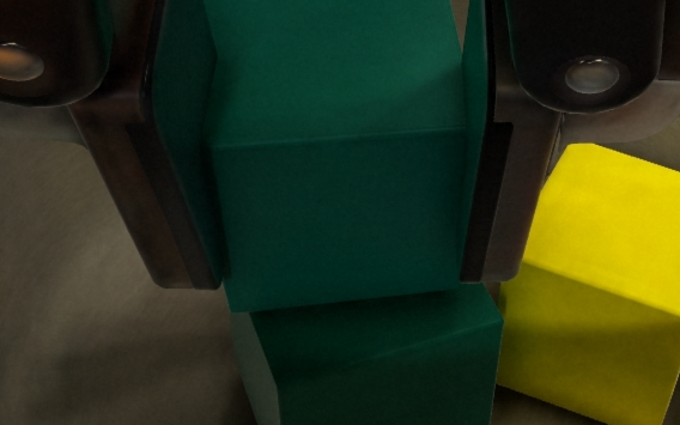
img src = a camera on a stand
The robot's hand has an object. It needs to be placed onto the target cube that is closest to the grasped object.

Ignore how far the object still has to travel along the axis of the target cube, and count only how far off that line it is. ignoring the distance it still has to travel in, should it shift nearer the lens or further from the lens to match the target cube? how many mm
nearer the lens, 7.4 mm

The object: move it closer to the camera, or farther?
Closer

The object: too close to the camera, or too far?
Too far

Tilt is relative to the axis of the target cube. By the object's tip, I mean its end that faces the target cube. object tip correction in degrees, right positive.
-2

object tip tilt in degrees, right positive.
2

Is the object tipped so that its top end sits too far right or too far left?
left

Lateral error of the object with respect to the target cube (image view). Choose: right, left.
Left

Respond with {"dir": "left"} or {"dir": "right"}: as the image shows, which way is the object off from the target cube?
{"dir": "left"}

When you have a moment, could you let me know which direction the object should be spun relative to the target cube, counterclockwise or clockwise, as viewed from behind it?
Counterclockwise

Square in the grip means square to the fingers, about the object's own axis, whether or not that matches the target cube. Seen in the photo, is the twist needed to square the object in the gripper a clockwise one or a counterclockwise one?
It's a clockwise twist.

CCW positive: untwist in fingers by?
-7°

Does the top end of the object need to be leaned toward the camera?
No

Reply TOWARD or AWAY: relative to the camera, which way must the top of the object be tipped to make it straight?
AWAY

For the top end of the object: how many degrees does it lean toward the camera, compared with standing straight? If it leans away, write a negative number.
+6°
